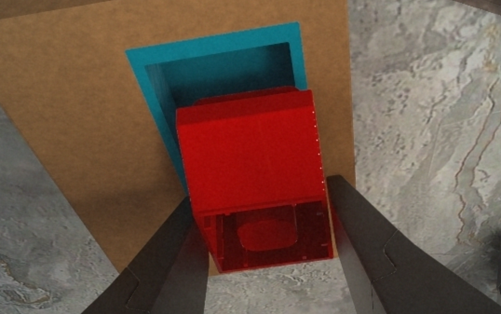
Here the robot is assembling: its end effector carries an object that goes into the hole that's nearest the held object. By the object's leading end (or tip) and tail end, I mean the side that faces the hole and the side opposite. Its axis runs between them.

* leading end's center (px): [261, 161]
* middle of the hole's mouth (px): [239, 140]
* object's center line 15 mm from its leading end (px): [265, 208]
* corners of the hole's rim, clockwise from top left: [143, 65], [289, 41], [312, 197], [204, 213]
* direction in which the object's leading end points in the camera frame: [-0.08, -0.83, 0.56]
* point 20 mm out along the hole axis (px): [245, 204]
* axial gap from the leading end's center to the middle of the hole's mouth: 1.2 mm
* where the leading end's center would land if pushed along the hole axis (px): [261, 157]
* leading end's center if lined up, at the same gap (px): [240, 144]
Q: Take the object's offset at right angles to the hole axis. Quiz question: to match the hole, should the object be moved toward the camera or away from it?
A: Toward it
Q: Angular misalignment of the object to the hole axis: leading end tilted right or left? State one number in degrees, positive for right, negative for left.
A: 1.2
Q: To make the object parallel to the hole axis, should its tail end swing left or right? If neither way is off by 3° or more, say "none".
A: none
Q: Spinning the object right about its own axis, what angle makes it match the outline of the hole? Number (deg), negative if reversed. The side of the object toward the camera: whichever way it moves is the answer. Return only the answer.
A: 0.2
